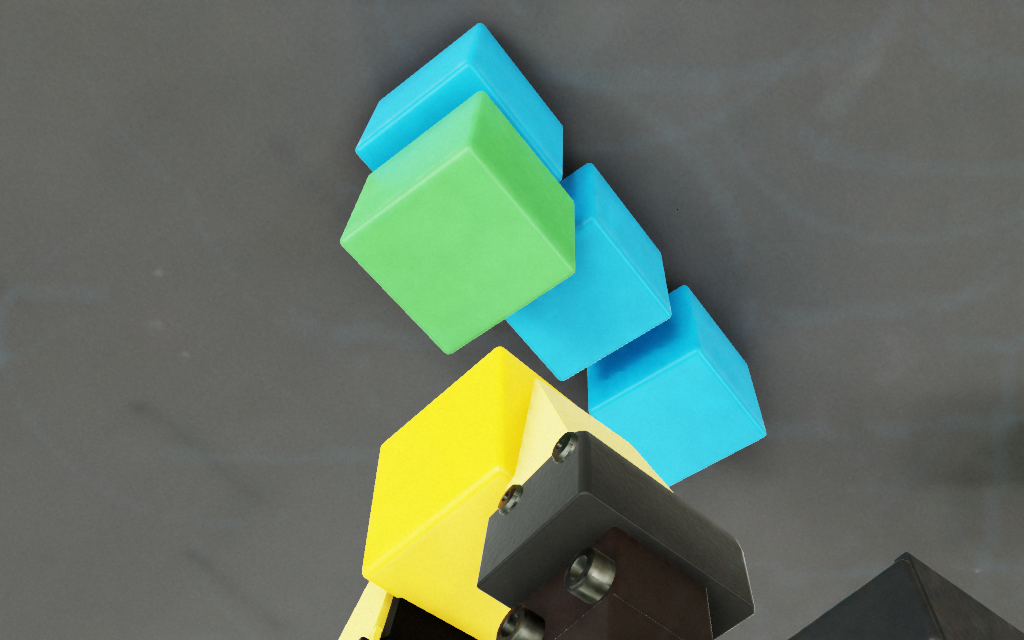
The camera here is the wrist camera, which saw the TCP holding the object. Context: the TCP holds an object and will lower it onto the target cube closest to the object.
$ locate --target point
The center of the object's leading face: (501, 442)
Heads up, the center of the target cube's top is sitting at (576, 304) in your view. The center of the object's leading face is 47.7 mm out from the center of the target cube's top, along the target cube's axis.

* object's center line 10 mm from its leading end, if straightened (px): (498, 480)
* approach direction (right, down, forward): [0.05, -0.52, 0.85]

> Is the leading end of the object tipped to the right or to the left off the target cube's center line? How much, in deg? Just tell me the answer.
left, 4 degrees

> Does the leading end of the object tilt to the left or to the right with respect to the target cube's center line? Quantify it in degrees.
left, 4 degrees

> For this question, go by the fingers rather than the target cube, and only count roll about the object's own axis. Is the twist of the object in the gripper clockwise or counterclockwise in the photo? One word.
clockwise

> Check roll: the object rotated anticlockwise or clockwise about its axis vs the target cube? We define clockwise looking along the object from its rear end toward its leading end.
anticlockwise

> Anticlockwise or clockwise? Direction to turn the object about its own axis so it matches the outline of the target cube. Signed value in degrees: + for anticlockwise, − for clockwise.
-8

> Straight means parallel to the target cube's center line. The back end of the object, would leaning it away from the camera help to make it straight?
No

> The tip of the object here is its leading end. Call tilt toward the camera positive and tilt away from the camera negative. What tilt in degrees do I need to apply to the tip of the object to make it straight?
-2°
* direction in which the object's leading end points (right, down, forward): [-0.01, -0.55, 0.84]
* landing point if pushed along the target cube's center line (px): (514, 302)
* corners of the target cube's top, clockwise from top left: (476, 290), (593, 214), (675, 318), (560, 385)
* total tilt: 4 degrees
